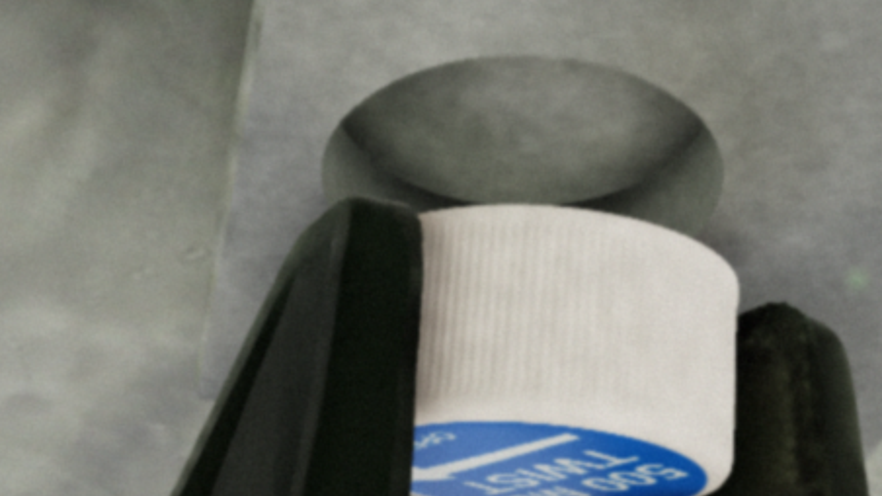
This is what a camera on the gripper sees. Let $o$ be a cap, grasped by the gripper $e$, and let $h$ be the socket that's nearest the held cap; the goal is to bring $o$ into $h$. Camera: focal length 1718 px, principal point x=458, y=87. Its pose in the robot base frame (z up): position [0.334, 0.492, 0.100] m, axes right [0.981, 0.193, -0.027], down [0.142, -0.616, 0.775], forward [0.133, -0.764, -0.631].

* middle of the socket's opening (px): x=521, y=184
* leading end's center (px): x=541, y=280
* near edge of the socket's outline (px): x=520, y=54
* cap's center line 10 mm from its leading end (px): x=534, y=407
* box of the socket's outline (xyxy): [322, 54, 723, 292]
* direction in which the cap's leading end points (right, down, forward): [0.08, -0.89, 0.45]
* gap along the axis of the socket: 0.0070 m
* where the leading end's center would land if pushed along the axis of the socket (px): x=541, y=205
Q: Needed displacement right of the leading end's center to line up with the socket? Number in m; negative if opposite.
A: -0.0015
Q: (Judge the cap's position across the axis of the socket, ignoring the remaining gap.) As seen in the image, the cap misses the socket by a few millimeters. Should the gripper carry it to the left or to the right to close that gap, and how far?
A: To the left, 1.5 mm
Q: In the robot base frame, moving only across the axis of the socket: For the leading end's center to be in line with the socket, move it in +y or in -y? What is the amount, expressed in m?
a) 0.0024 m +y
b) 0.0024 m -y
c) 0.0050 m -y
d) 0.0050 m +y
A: a
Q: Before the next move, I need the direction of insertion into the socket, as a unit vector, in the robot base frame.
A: [0.00, 0.00, -1.00]
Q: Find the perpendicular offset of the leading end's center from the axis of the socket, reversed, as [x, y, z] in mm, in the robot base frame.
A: [-2.1, 2.4, 0.0]
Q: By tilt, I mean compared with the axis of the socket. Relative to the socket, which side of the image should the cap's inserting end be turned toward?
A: Left
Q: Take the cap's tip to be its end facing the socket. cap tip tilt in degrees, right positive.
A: 3
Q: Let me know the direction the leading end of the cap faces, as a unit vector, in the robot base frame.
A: [0.01, 0.22, -0.97]
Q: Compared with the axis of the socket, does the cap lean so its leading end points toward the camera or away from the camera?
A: toward
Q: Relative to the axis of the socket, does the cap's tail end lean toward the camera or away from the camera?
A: away
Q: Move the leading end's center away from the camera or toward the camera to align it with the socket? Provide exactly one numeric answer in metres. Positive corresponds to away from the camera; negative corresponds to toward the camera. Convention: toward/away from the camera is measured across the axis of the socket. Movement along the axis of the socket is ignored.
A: -0.0028
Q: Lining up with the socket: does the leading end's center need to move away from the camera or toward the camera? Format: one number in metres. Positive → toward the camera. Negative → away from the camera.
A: 0.0028
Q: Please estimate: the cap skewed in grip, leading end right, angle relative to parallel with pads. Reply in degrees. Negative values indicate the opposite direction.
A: 0
